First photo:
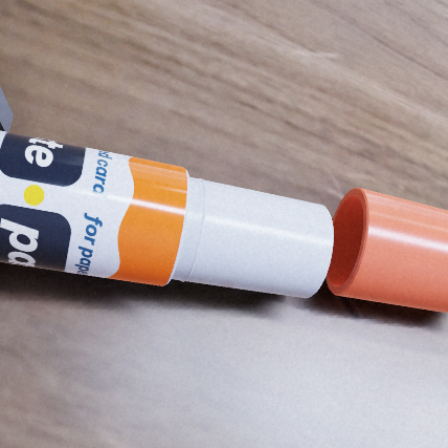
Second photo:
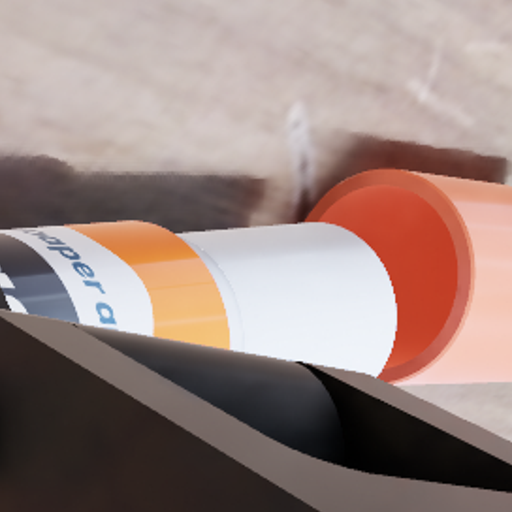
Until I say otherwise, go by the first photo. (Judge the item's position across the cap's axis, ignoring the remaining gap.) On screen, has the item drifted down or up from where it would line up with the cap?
Down
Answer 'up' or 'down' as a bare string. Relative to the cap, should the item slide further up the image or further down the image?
up
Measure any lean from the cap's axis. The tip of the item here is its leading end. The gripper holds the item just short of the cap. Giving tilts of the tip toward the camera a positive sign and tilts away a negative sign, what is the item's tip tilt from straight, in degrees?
-6°
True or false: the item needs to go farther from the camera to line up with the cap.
True
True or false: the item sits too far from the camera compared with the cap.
False
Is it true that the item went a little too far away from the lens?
No
